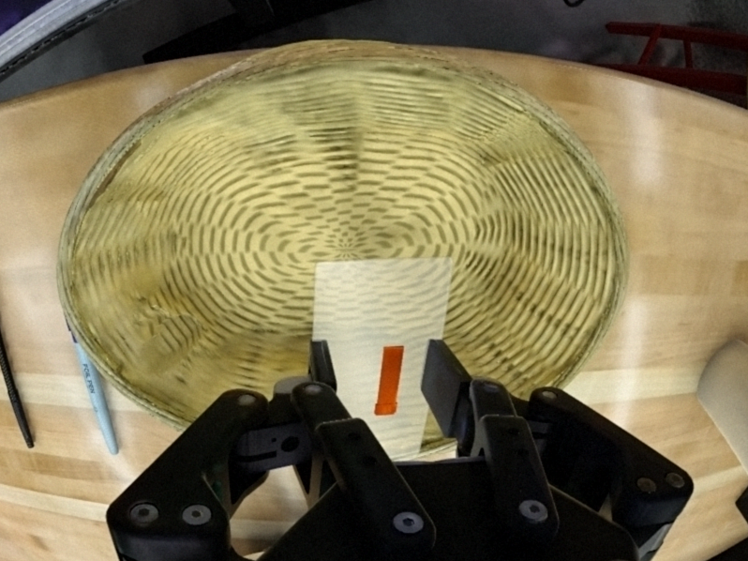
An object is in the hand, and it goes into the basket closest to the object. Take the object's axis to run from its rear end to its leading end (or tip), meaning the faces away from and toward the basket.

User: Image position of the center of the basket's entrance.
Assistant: [351, 298]

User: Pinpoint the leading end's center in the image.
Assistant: [375, 370]

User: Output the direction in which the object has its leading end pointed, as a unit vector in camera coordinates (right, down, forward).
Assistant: [-0.02, -0.40, 0.92]

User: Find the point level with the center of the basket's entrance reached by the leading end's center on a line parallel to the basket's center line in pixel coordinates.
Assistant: [373, 361]

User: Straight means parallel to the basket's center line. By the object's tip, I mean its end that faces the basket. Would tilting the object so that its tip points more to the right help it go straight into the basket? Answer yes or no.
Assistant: yes

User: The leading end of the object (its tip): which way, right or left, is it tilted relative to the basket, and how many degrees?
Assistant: Left, 8°

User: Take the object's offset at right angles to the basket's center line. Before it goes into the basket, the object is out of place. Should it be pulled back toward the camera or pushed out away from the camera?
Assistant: Pulled back

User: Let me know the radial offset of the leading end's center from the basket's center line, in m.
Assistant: 0.029 m
